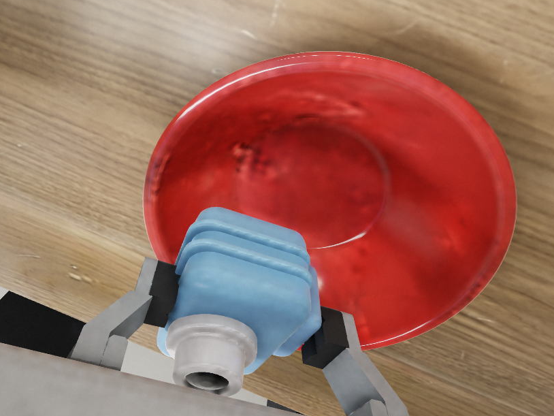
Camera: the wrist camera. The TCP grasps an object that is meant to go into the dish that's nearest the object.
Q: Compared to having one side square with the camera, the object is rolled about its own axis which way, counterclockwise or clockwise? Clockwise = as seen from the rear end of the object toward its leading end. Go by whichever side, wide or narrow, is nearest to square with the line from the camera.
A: clockwise

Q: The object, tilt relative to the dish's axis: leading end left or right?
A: left

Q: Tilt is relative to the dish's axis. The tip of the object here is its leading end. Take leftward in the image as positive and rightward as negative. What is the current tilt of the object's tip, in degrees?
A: 6°

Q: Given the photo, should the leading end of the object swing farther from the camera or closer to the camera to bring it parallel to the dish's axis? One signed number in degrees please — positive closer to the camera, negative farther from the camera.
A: -12

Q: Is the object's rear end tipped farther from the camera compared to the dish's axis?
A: yes

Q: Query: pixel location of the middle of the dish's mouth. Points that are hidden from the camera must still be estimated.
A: [307, 236]

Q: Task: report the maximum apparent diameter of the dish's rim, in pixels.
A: 347

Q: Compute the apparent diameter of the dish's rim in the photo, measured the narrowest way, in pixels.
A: 278

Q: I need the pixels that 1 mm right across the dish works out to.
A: 2.2

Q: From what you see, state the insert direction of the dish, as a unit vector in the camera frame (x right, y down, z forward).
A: [0.21, -0.49, 0.84]

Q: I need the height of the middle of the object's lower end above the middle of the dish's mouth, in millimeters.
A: 23.8

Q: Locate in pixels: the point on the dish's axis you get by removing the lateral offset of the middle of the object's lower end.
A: [308, 270]

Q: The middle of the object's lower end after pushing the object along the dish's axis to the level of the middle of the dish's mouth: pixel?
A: [240, 228]
